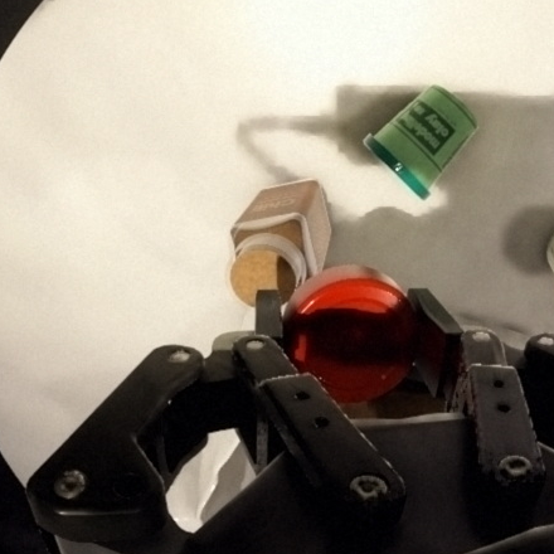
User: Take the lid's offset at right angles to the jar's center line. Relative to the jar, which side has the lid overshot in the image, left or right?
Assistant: Right
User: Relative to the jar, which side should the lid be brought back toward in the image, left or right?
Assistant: Left
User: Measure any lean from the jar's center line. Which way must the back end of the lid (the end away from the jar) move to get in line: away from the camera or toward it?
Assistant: Away from the camera
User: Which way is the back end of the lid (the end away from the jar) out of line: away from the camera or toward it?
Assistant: Toward it
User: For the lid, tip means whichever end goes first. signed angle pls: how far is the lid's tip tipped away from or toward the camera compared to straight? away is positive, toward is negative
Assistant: +11.7°
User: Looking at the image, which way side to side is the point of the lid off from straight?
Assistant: Left
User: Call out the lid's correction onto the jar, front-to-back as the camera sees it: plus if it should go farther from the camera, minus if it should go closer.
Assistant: +28 mm
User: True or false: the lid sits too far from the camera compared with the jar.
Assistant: False
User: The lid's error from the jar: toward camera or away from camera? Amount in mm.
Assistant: Toward camera, 28 mm.
